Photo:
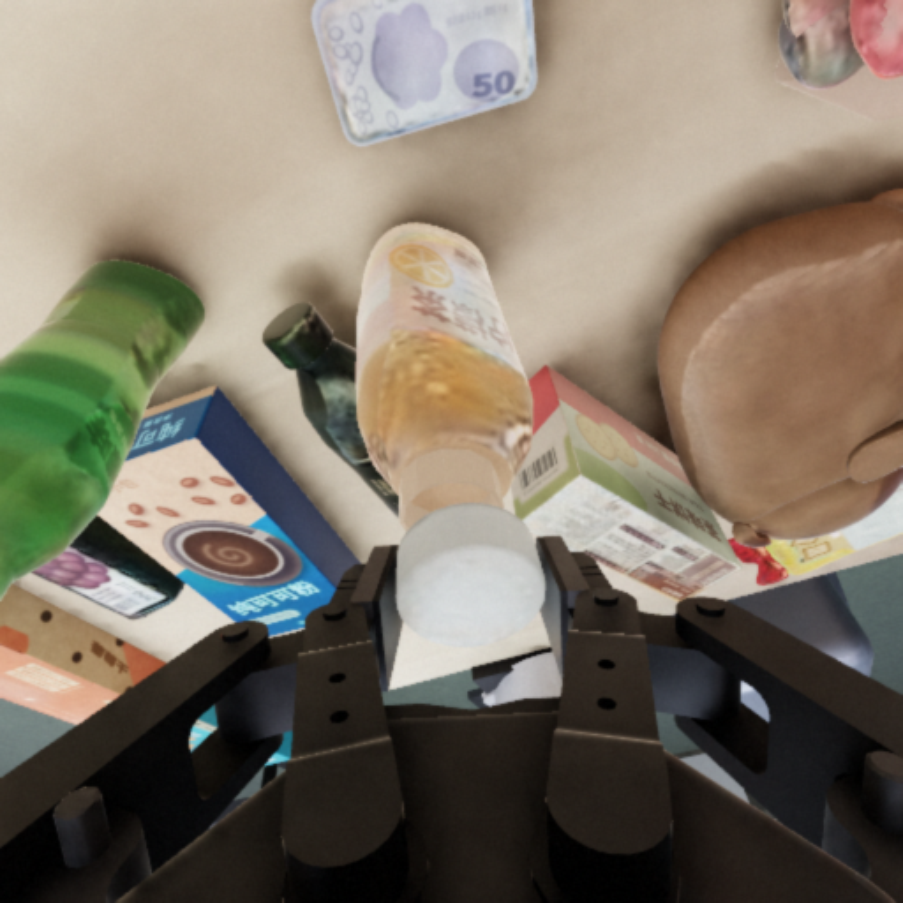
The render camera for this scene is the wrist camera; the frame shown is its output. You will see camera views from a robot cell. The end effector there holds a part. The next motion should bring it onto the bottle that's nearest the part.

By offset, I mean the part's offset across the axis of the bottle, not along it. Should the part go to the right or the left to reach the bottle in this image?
The left
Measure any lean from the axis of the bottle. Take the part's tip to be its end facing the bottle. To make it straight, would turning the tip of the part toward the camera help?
Yes
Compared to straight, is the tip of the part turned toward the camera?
No
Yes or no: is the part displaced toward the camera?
Yes
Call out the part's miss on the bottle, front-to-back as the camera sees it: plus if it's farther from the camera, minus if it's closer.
-6.3 mm
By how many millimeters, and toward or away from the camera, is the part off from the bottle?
6.3 mm toward the camera.
